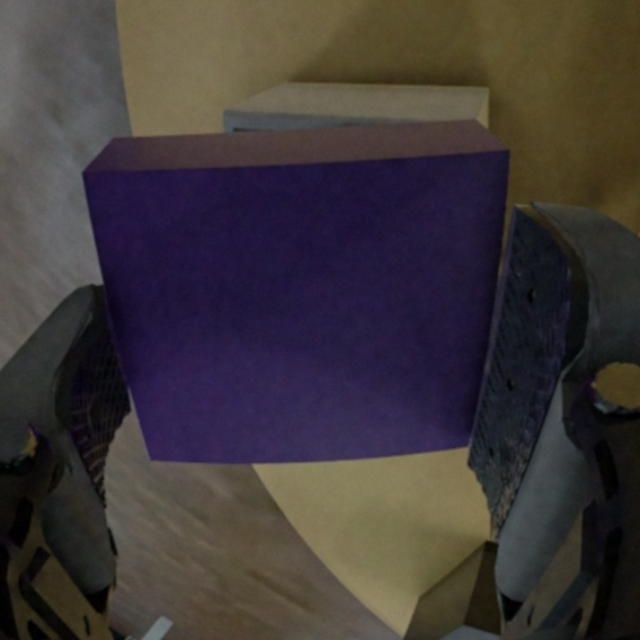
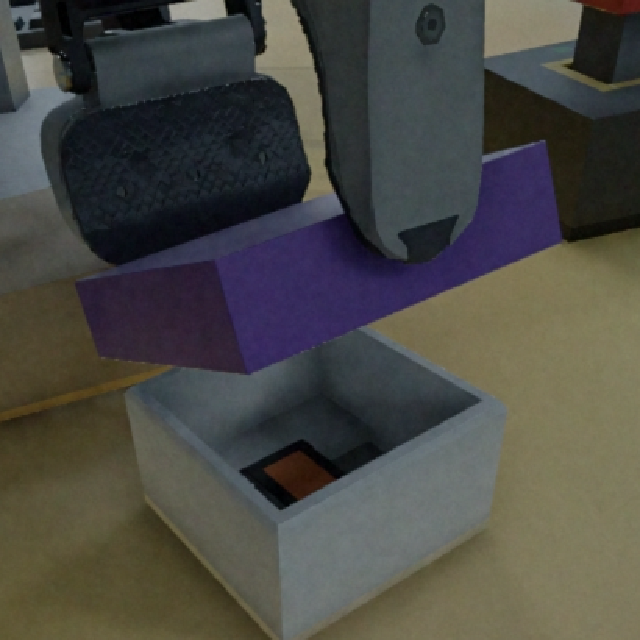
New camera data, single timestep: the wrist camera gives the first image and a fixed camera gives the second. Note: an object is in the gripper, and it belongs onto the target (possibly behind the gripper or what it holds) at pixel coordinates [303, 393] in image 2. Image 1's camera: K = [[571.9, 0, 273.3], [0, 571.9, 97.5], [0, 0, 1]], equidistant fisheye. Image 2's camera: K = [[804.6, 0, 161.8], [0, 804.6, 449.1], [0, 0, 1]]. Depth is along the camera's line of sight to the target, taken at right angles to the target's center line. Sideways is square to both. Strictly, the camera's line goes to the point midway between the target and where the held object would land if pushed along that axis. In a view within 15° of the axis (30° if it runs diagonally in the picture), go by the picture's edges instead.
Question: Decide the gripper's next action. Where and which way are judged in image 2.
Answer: Swing the object's back end 13° to the right and 21° toward the viewer, pivoting on its leading end. Then slide it straight on.
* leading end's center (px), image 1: [302, 288]
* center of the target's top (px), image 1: [340, 241]
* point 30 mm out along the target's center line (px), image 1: [285, 311]
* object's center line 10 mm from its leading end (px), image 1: [303, 318]
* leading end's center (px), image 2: [303, 307]
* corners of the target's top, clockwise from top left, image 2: [123, 387], [322, 297], [508, 401], [276, 529]
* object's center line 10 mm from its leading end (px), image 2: [290, 257]
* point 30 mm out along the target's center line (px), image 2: [299, 266]
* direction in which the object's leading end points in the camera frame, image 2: [0.30, 0.91, 0.28]
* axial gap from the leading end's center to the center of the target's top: 21.2 mm
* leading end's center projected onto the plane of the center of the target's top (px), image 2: [305, 394]
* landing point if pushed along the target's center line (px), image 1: [338, 242]
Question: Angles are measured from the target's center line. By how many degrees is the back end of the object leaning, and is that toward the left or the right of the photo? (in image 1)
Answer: 21°, toward the right.
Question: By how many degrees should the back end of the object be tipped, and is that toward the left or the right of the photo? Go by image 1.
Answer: 21°, toward the left.
